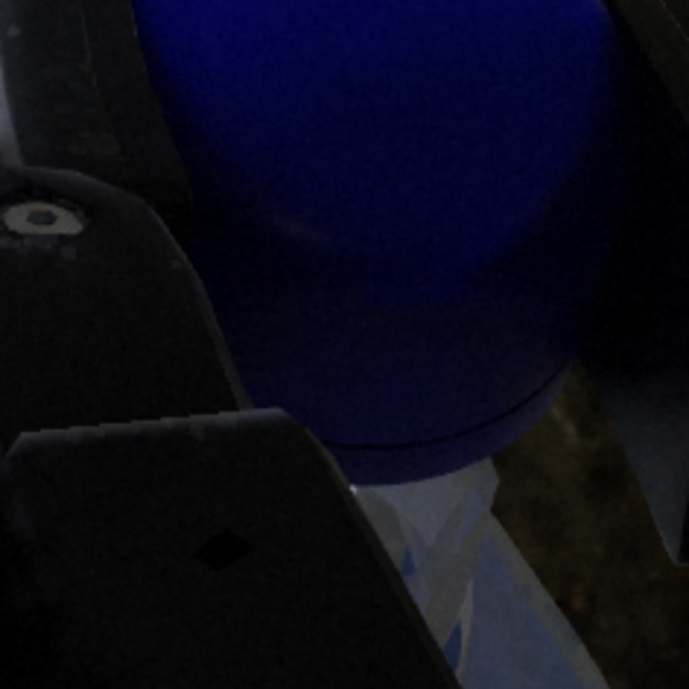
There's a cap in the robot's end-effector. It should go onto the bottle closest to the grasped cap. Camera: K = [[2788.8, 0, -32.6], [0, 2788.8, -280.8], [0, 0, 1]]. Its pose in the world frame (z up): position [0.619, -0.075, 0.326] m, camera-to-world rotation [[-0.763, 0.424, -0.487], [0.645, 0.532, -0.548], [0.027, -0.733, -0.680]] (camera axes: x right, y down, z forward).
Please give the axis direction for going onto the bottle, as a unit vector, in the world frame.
[0.00, 0.00, -1.00]

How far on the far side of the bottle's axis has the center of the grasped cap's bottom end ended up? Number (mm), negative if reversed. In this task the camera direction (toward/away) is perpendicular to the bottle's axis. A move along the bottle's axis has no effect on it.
3.3

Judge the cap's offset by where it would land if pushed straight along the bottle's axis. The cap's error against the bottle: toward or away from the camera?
Away

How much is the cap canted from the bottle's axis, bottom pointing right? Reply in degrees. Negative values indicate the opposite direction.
0

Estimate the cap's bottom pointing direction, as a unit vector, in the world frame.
[0.00, -0.01, -1.00]

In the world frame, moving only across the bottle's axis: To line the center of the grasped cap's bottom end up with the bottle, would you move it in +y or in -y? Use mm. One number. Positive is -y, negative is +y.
-1.9

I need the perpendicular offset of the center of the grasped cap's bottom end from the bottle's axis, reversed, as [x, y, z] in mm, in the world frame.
[2.6, 1.9, 0.0]

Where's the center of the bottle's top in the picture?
[300, 443]

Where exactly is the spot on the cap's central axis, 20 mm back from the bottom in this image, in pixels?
[377, 48]

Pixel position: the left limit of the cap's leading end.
[89, 215]

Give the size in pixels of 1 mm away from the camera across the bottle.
14.0

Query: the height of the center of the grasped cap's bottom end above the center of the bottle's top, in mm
13.3 mm

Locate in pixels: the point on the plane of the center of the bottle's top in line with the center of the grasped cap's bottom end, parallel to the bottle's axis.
[307, 398]
